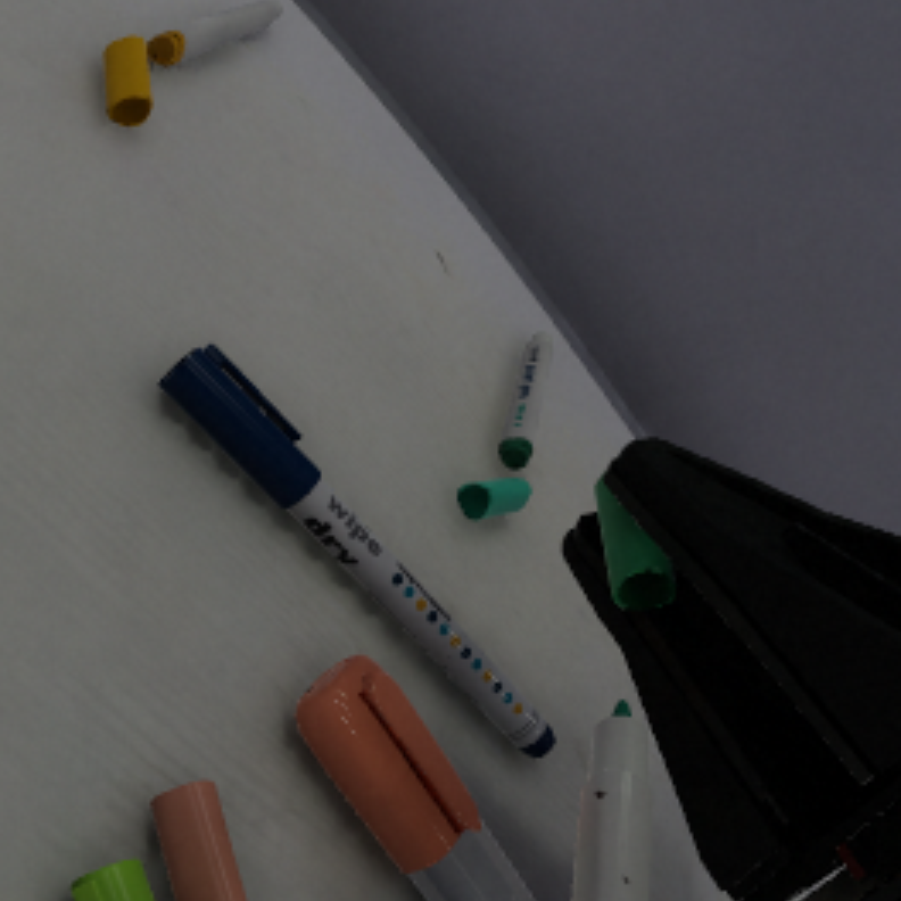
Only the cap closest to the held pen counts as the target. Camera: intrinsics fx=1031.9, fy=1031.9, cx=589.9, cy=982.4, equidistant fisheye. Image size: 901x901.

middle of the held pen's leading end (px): (622, 701)
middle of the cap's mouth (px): (645, 590)
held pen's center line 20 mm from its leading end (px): (616, 798)
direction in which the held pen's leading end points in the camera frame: [0.06, -0.93, 0.37]
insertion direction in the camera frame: [-0.11, -0.92, 0.37]
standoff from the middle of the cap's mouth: 22.9 mm
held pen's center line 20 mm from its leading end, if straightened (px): (638, 798)
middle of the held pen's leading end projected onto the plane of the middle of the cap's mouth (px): (607, 604)

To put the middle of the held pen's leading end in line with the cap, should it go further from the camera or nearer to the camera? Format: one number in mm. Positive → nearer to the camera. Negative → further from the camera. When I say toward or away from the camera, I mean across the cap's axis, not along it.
2.0

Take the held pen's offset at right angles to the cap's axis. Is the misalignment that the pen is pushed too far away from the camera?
Yes

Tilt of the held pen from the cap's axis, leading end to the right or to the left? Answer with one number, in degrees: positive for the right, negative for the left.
10

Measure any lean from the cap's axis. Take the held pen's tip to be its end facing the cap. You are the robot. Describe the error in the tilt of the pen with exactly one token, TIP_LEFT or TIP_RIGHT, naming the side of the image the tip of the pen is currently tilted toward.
TIP_RIGHT
